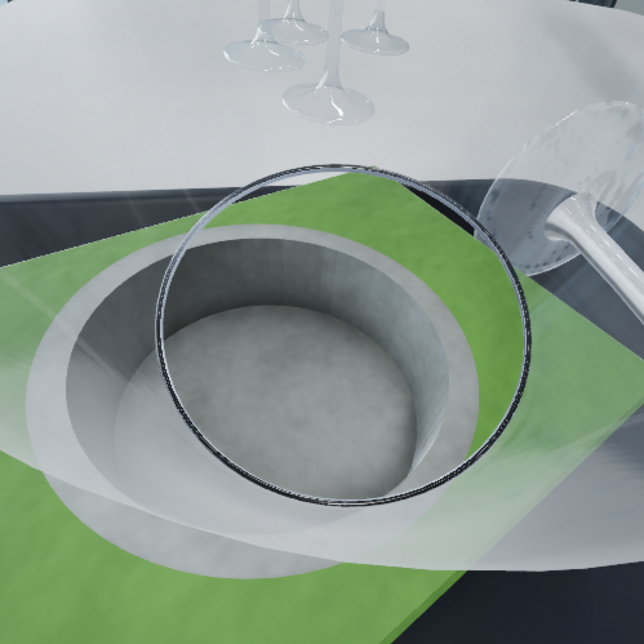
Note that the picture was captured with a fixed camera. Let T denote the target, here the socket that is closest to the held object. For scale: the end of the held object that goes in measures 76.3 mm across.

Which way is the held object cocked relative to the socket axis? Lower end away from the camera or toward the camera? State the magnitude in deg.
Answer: 17.7° away
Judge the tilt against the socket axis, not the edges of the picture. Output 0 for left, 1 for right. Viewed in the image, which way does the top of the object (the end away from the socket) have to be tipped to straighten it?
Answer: 1
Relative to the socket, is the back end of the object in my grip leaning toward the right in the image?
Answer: No
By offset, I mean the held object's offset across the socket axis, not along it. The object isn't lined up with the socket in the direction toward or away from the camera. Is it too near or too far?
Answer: Too near
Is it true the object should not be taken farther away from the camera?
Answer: No
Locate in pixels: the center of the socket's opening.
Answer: (270, 348)
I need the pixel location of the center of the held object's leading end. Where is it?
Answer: (347, 317)
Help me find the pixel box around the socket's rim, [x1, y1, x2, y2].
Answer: [66, 238, 448, 532]
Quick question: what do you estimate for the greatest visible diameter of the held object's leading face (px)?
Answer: 373
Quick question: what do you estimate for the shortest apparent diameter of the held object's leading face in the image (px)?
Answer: 337
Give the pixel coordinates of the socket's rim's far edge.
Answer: (283, 239)
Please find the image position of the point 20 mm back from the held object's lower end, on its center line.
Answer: (359, 247)
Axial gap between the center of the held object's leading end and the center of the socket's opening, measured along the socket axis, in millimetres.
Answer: 11.9 mm
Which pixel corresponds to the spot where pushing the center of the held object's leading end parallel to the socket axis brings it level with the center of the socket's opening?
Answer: (339, 357)
